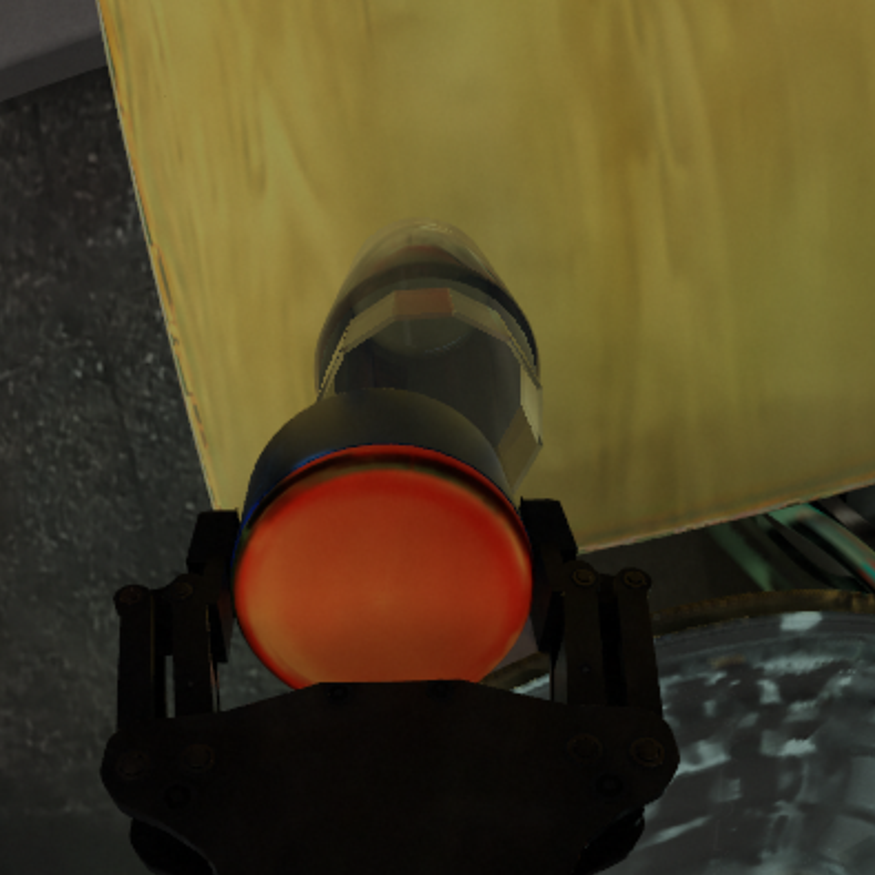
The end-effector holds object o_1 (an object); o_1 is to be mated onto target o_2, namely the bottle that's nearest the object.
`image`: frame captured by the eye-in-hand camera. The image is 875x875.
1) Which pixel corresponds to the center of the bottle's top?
(430, 424)
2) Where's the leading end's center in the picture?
(377, 512)
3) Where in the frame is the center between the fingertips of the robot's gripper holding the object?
(379, 528)
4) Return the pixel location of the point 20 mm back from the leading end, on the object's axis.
(380, 550)
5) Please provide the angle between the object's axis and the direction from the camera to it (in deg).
24°
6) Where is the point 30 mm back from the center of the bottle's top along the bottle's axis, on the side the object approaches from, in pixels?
(434, 473)
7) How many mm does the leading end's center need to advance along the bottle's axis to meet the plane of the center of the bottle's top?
9.1 mm
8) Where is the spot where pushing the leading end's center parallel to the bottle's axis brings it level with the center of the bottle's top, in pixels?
(378, 496)
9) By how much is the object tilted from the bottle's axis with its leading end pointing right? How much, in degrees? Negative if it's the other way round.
-4
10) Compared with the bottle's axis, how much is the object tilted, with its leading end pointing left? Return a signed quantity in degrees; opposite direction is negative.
+4
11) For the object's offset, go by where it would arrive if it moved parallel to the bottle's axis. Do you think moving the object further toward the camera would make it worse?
No
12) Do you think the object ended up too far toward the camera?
No
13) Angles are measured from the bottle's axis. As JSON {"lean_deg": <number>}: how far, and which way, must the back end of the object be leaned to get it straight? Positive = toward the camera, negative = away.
{"lean_deg": -2}
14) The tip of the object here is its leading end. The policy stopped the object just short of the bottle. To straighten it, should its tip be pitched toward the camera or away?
Its tip should be pitched toward the camera.
